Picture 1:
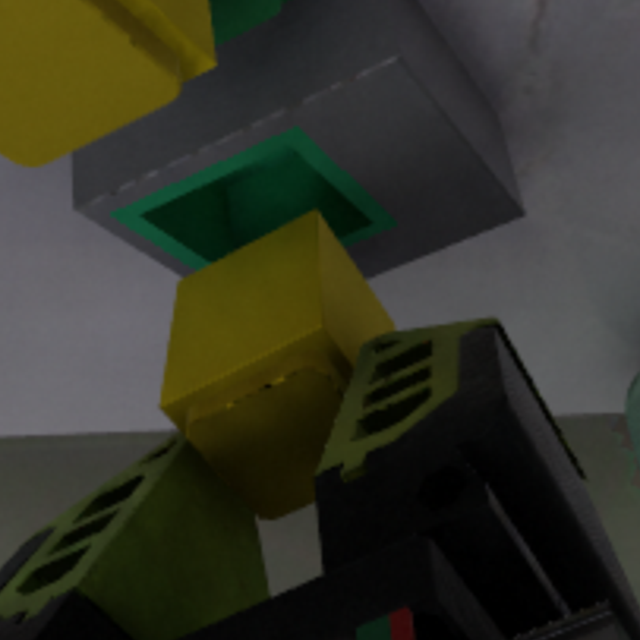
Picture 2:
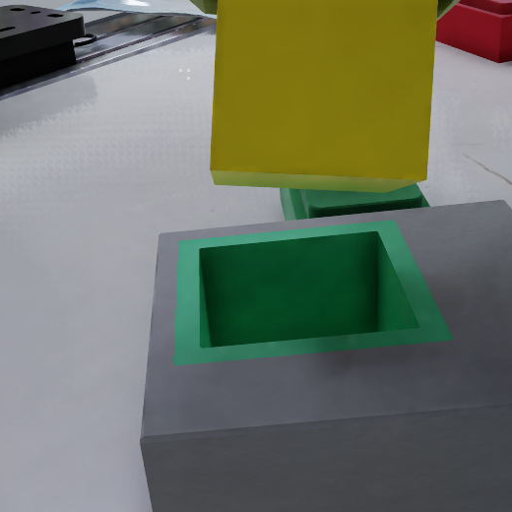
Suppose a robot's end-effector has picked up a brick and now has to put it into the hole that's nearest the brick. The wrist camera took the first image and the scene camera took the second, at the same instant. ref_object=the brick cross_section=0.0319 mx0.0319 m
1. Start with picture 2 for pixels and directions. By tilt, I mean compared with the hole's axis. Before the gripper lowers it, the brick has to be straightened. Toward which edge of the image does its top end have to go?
Left

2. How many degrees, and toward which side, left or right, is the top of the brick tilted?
6 degrees, right

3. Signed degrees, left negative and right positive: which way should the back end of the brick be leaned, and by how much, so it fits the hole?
-6°

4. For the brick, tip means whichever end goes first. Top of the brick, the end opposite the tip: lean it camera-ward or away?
Camera-ward

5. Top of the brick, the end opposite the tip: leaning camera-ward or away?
Away

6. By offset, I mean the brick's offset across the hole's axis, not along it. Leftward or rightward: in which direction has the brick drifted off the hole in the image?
Rightward

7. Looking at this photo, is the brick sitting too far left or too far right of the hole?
It's sitting too far right.

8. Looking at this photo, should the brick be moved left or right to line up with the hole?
It should be moved left.

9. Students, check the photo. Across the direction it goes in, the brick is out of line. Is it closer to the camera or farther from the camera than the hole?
Closer

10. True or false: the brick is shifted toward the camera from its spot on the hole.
True
